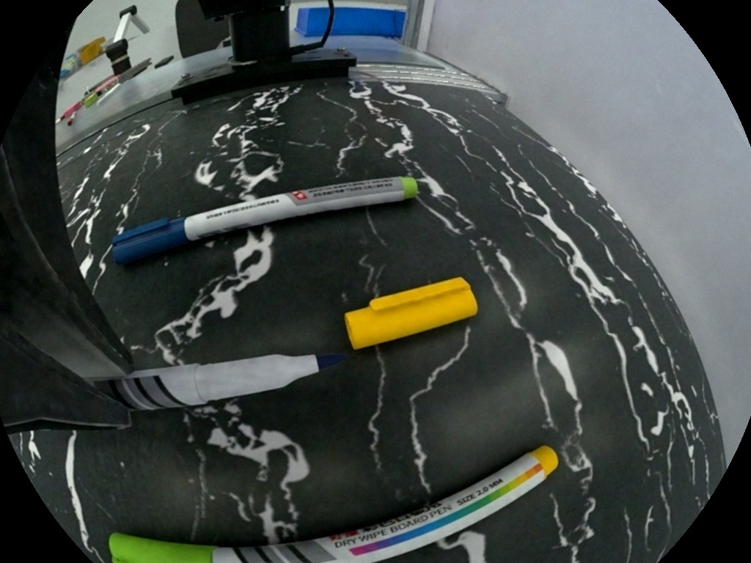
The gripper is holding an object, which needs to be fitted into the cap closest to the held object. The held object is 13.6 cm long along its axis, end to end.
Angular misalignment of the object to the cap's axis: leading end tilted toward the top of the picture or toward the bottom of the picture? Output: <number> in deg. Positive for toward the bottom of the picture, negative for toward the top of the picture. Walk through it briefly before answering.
Leading end at (346, 356)
50 mm back along its center line: (158, 388)
If it were straight, that would be at (168, 393)
The difference has a component of 6.8 px toward the top of the picture
At about 3.88 px/mm, that's 6.8 / 3.88 = 1.8 mm
Its back end leans asin(1.8 / 50) = 2° that way, so its leading end points toward the bottom of the picture
Answer: 2

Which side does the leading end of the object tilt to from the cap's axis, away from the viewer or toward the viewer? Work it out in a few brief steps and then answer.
If it were straight, the object would be seen about 86° from end-on
It's seen about 80° from end-on
Its back end leans 86 - 80 = 6° toward the viewer, so its leading end points away from the viewer
Answer: Away
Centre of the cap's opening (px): (349, 331)
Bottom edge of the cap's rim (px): (353, 347)
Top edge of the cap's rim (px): (345, 316)
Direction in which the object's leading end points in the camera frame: [0.93, -0.16, 0.32]
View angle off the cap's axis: 84°
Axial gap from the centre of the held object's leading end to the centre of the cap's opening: 3.6 mm
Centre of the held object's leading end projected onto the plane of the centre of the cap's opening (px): (360, 352)
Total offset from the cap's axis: 13.2 mm
